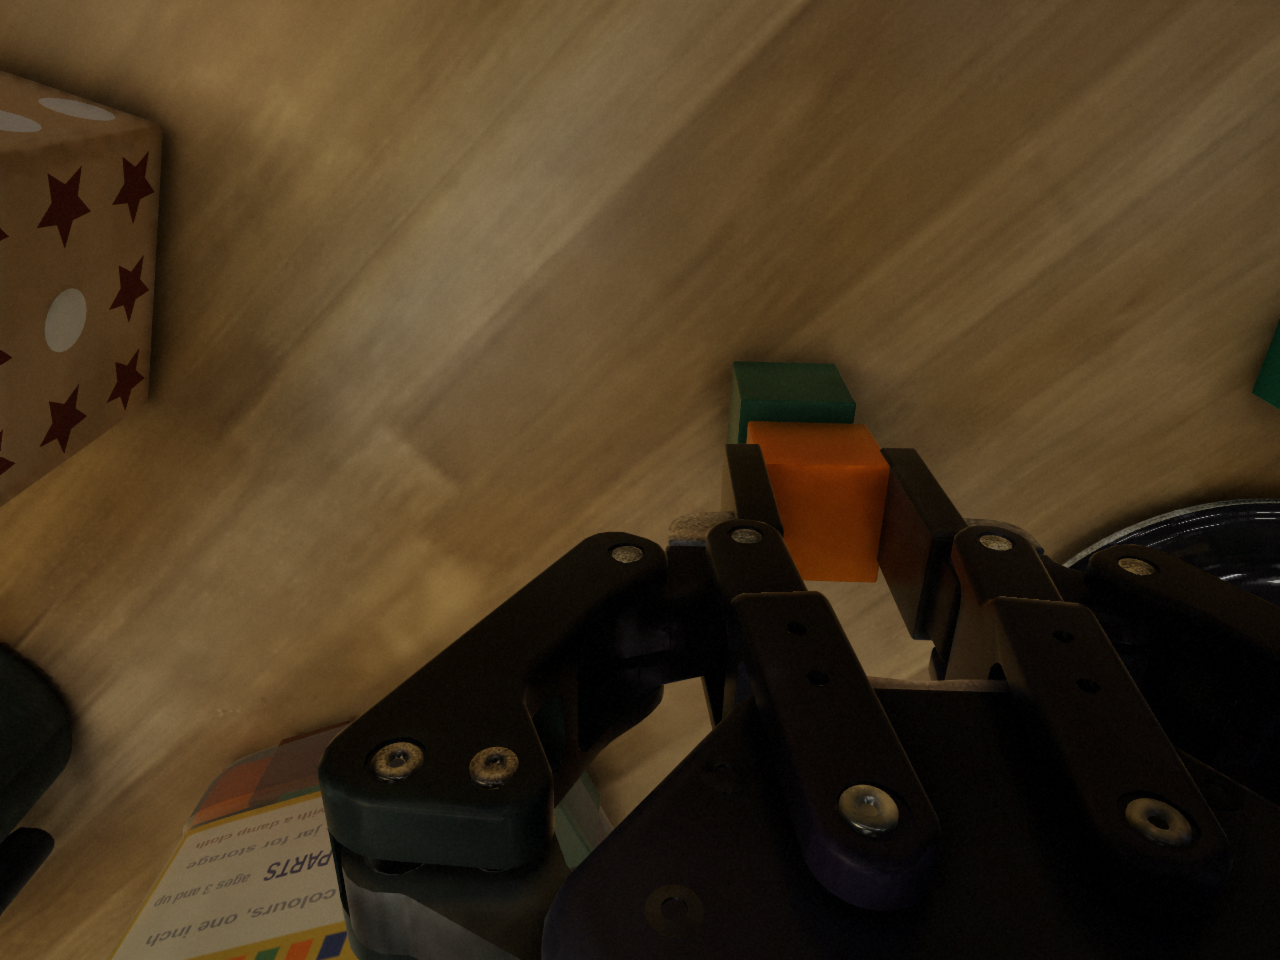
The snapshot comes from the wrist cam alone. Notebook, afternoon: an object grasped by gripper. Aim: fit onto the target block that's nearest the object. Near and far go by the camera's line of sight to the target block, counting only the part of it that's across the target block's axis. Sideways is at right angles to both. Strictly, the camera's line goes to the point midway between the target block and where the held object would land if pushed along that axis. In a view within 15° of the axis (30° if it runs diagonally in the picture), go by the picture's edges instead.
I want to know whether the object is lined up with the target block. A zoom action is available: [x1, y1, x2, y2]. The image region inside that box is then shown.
[690, 340, 930, 580]
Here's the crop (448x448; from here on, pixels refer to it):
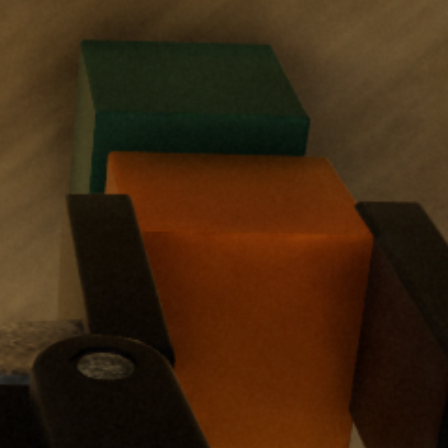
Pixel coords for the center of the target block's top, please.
(192, 211)
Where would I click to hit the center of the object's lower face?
(207, 253)
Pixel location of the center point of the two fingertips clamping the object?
(233, 276)
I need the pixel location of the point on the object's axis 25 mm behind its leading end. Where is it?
(242, 344)
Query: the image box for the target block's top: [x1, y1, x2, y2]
[79, 111, 313, 306]
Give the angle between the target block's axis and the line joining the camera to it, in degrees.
28 deg
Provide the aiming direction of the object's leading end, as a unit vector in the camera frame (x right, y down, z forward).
[0.03, -0.40, 0.92]
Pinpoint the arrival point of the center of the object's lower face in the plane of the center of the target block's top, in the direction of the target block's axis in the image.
(205, 247)
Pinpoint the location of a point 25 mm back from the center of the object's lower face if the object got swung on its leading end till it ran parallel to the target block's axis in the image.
(241, 361)
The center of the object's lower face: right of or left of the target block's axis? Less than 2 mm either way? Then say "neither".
neither
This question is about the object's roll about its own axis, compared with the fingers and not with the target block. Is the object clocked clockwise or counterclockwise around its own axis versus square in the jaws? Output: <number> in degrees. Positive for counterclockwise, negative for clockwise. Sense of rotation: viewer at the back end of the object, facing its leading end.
0
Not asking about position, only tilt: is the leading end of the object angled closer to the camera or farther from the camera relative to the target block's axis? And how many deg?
farther, 5 deg
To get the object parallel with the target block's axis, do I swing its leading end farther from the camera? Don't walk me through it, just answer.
no
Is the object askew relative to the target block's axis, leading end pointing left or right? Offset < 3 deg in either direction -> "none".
none
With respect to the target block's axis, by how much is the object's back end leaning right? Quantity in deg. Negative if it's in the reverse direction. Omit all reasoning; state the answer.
+1
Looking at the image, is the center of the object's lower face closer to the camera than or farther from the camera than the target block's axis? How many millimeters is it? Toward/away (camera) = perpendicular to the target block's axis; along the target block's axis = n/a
farther, 5.3 mm
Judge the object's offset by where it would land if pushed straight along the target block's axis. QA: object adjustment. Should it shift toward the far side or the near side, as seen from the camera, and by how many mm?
Near side, 5.3 mm
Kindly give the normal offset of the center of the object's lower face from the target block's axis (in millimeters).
5.3 mm
